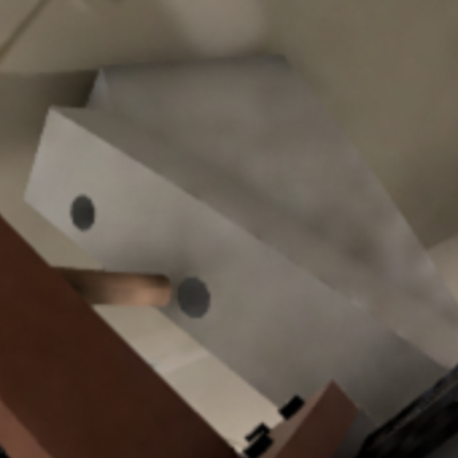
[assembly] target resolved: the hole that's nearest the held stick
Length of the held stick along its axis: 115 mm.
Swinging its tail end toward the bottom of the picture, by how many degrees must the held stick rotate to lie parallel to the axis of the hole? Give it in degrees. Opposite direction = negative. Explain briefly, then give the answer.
Leading end at [161, 290]
20 mm back along its center line: [86, 285]
If it were straight, that would be at [97, 304]
The difference has a component of 21.7 px toward the top of the picture
At about 4.97 px/mm, that's 21.7 / 4.97 = 4.4 mm
Its tail end leans asin(4.4 / 20) = 13° that way, so its leading end points toward the bottom of the picture
Answer: +13
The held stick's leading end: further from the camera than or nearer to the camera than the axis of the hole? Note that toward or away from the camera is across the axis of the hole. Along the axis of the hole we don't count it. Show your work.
Leading end at [161, 290], hole at [193, 297]
Gap along the axis ≈ 2.8 mm
Pushed straight in, it lands at [169, 288]
Its miss has a component of 21.0 px further from the camera
Scale that way ≈ 3.5 px/mm
Offset = 21.0 / 3.5 = 6.0 mm
Answer: Further
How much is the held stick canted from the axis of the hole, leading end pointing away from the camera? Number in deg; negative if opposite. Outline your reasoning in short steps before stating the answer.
If it were straight, the held stick would be seen about 41° from end-on
It's seen about 50° from end-on
Its tail end leans 50 - 41 = 9° further from the camera, so its leading end points nearer to the camera
Answer: -9
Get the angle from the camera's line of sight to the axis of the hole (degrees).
38°
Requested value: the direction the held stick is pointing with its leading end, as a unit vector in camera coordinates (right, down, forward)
[0.85, 0.10, 0.52]
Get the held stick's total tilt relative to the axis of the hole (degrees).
15°
